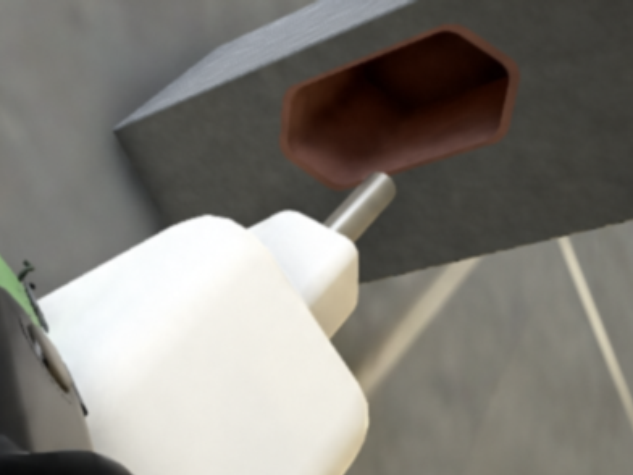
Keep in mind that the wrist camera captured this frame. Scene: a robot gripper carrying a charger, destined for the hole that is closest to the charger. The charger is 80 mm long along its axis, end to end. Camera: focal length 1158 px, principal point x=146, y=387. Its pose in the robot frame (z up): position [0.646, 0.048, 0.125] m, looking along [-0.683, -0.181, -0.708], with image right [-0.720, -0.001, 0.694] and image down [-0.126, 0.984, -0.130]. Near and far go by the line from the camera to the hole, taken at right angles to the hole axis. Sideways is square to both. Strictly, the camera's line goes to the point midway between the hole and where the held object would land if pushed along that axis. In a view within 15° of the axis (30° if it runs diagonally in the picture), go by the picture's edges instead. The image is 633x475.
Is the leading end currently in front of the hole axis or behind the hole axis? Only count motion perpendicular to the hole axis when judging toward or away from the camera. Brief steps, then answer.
Leading end at x=321, y=216, hole at x=390, y=113
Gap along the axis ≈ 21.6 mm
Pushed straight in, it lands at x=394, y=137
Its miss has a component of 14.7 px away from the viewer
Scale that way ≈ 6.67 px/mm
Offset = 14.7 / 6.67 = 2.2 mm
=> behind
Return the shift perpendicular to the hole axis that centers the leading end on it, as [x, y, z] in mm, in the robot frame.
[2.2, -2.4, 0.9]
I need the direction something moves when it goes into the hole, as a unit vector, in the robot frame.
[-0.74, -0.67, 0.00]
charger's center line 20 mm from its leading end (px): x=238, y=303
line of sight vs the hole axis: 34°
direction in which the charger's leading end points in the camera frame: [0.54, -0.56, 0.62]
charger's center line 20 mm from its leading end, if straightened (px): x=240, y=303
